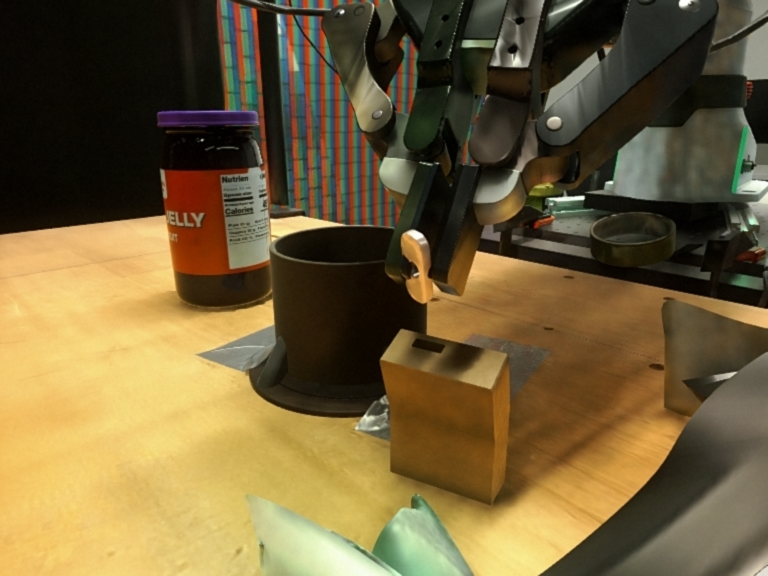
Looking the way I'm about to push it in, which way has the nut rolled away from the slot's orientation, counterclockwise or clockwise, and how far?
Clockwise, 24.7°.

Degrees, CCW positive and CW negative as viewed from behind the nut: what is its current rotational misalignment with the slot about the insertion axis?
-24.7°

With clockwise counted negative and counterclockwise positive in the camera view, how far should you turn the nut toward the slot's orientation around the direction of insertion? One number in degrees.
+24.7°

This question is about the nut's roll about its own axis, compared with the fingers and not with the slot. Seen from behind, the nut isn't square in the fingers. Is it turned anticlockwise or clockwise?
clockwise

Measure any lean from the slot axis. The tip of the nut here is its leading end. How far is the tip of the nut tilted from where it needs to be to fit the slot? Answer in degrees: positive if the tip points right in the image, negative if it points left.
-1.5°
